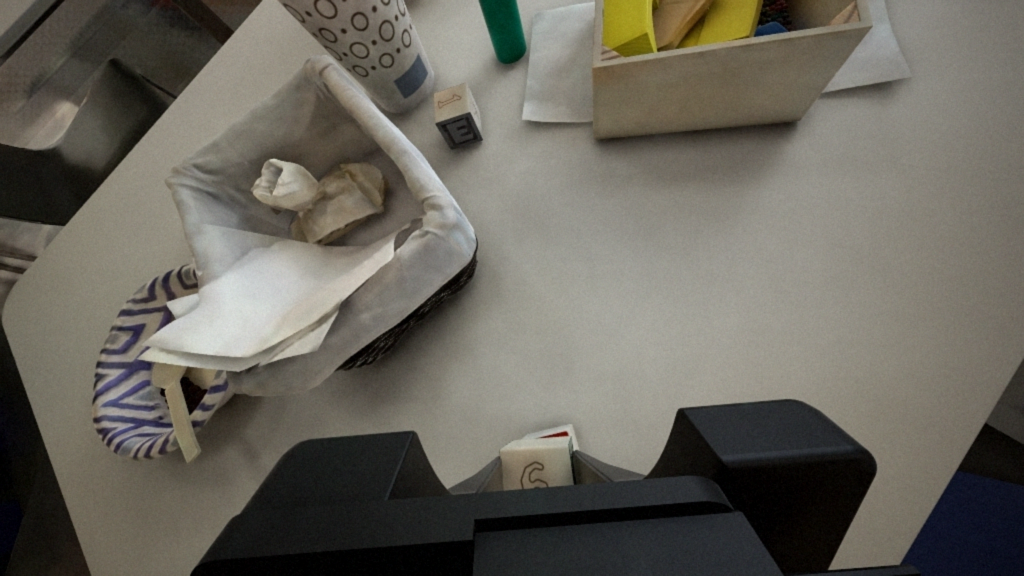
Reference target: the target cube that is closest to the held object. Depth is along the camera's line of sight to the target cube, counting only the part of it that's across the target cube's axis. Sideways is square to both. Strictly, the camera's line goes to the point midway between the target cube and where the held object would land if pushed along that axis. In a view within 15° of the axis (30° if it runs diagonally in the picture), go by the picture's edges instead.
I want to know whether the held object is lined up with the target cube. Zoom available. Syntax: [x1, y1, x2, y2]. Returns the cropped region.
[470, 390, 620, 540]
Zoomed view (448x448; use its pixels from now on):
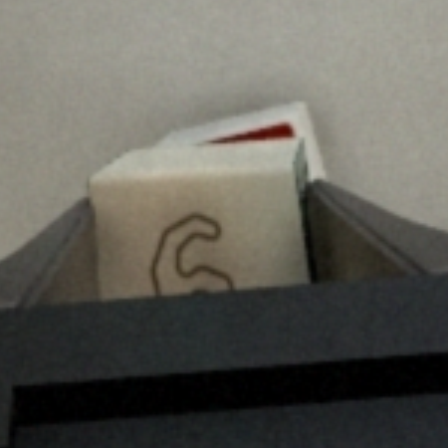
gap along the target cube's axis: 8.0 mm
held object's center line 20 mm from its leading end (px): (211, 269)
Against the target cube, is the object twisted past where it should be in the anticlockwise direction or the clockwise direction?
clockwise
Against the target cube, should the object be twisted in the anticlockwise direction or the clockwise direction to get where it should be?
anticlockwise
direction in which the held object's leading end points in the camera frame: [0.21, 0.29, 0.93]
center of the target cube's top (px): (233, 230)
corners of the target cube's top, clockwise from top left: (132, 159), (291, 120), (344, 309), (174, 344)
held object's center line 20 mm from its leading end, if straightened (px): (206, 273)
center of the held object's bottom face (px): (227, 239)
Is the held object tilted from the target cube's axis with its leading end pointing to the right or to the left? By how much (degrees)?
left, 1°
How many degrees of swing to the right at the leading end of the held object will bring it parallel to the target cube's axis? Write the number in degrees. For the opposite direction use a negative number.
1
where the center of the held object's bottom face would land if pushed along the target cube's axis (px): (234, 227)
